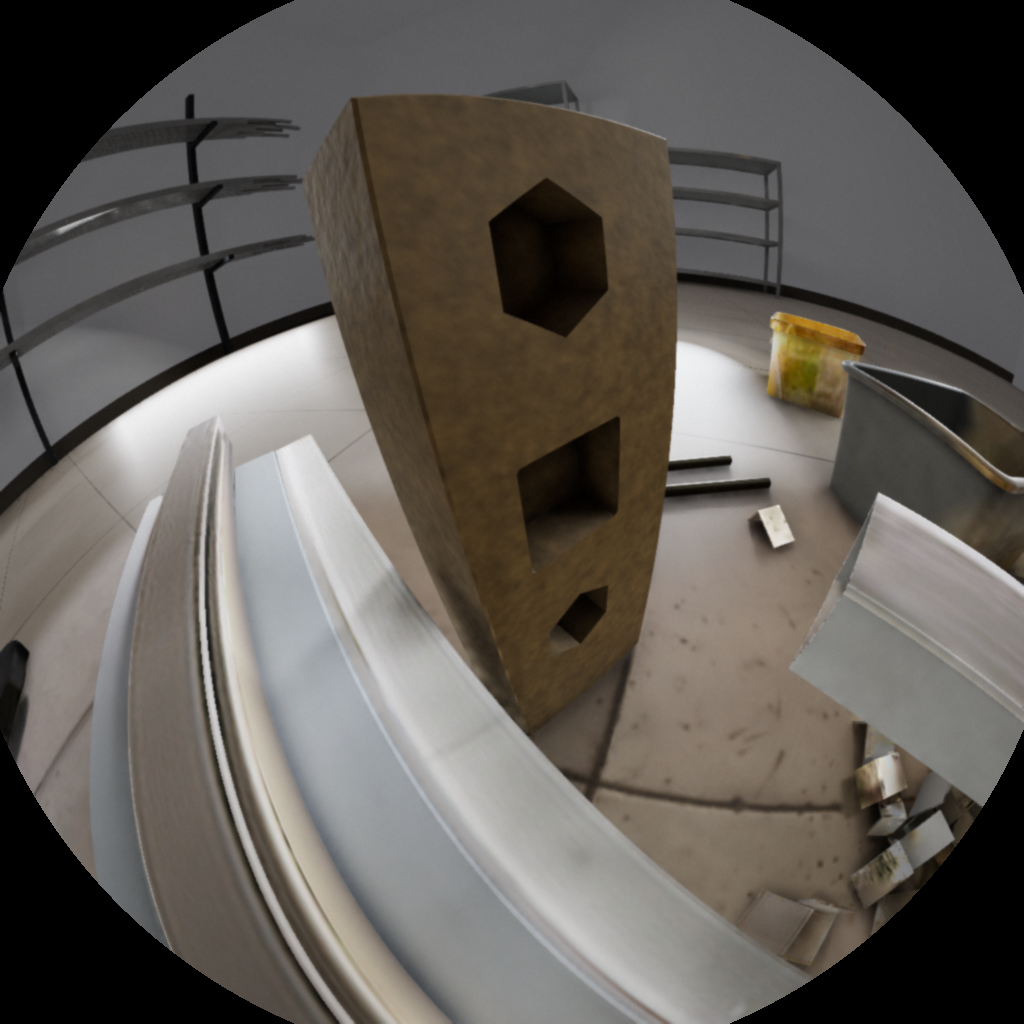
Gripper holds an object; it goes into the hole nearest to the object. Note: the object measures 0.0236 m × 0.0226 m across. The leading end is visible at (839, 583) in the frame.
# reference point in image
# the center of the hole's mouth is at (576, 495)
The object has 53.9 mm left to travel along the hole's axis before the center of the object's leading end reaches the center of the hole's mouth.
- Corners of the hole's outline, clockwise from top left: (516, 470), (620, 414), (617, 513), (532, 575)
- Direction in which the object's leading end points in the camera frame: [-0.59, -0.42, 0.68]
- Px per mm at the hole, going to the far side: 2.7
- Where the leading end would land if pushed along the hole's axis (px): (598, 453)
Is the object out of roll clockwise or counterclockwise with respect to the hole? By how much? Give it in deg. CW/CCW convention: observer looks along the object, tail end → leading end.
5° counterclockwise
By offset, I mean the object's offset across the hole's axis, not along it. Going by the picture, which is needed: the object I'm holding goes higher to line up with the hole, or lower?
lower
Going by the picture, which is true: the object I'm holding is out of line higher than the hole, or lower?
higher
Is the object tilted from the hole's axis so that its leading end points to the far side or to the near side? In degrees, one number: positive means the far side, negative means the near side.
1
